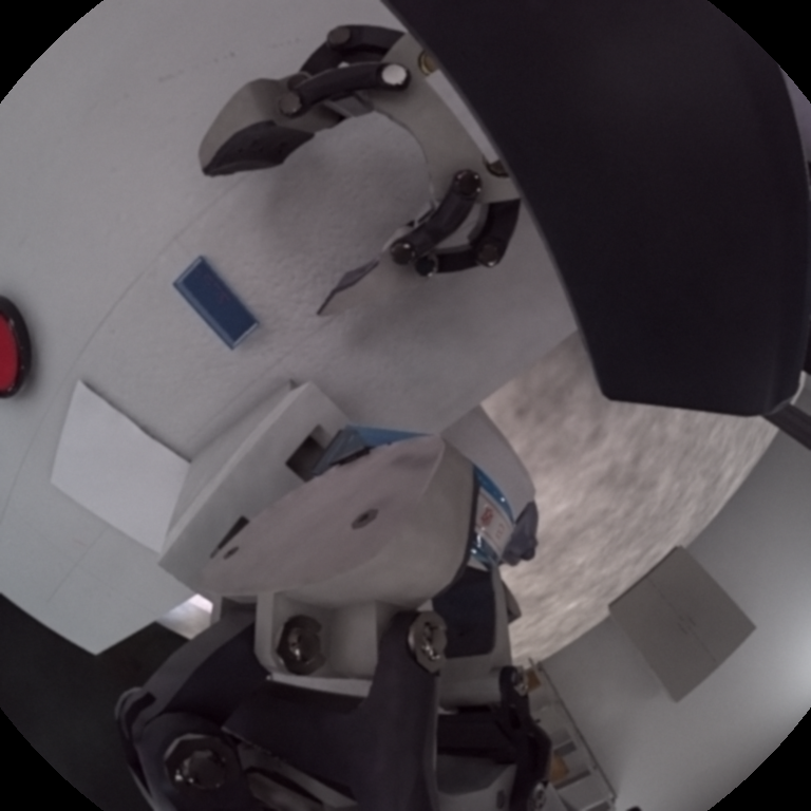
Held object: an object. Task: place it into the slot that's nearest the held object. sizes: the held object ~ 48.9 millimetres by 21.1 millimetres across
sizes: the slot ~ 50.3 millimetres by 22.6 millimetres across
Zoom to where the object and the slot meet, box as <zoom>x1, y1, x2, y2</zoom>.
<zoom>250, 300, 610, 660</zoom>
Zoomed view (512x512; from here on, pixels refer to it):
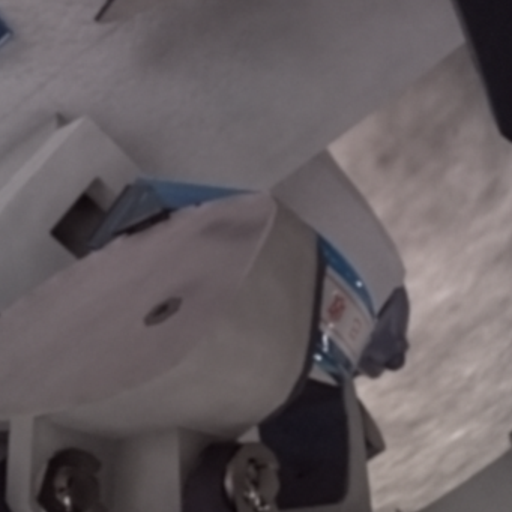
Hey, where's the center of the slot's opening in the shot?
(132, 258)
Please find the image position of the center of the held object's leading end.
(169, 265)
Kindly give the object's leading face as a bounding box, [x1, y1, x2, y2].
[83, 182, 239, 335]
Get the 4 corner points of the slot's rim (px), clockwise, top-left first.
(97, 175), (205, 278), (166, 333), (48, 232)
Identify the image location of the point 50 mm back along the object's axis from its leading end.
(312, 302)
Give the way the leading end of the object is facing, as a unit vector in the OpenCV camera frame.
[-0.60, 0.04, 0.80]
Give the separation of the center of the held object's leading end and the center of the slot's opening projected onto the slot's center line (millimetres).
24.6 mm
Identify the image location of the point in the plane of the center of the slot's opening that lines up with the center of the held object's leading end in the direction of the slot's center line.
(131, 256)
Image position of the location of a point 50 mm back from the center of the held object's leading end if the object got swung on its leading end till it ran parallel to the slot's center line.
(300, 293)
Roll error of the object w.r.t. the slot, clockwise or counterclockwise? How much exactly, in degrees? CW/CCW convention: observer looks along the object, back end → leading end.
counterclockwise, 4°
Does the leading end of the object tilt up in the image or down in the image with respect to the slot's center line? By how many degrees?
up, 1°
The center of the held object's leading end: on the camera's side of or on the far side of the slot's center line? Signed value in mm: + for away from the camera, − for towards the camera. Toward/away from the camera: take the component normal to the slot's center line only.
-0.4
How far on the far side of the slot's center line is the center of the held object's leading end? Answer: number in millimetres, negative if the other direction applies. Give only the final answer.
-0.4
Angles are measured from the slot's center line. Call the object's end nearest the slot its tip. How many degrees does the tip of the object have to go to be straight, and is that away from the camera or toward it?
4°, away from the camera
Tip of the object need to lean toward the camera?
No
